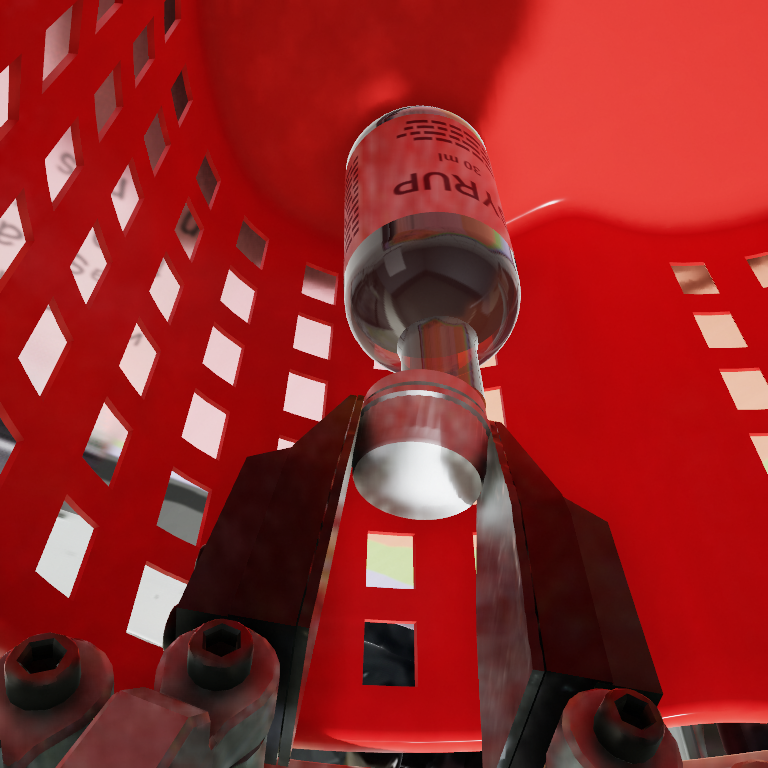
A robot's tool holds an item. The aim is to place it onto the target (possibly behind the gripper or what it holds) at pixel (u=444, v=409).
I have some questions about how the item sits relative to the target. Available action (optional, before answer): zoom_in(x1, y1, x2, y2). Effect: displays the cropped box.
zoom_in(300, 290, 550, 540)
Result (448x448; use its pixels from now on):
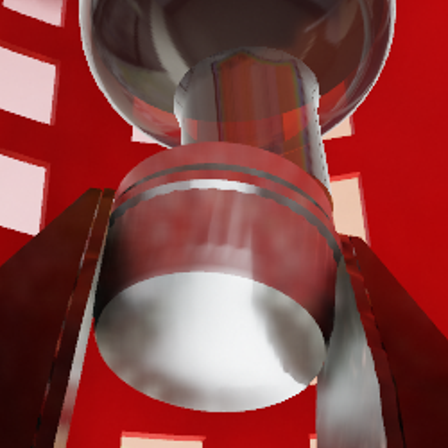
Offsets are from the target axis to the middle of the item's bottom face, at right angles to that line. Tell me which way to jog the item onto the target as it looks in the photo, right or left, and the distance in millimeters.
Right, 3.6 millimeters
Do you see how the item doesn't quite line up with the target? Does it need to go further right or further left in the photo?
It needs to go further right.
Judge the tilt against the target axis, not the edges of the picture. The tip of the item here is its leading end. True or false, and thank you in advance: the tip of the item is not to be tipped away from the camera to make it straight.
True
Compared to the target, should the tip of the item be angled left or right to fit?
Left.
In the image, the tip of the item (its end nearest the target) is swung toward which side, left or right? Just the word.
right
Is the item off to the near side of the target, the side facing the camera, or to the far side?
near
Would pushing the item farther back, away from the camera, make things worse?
No
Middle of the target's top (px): (259, 214)
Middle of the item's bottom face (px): (222, 218)
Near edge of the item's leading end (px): (213, 138)
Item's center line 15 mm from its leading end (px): (209, 345)
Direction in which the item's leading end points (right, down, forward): [0.11, -0.71, 0.70]
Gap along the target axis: 2.4 mm
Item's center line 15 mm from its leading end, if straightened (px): (233, 348)
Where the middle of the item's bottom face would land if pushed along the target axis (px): (220, 200)
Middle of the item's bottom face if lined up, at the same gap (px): (261, 232)
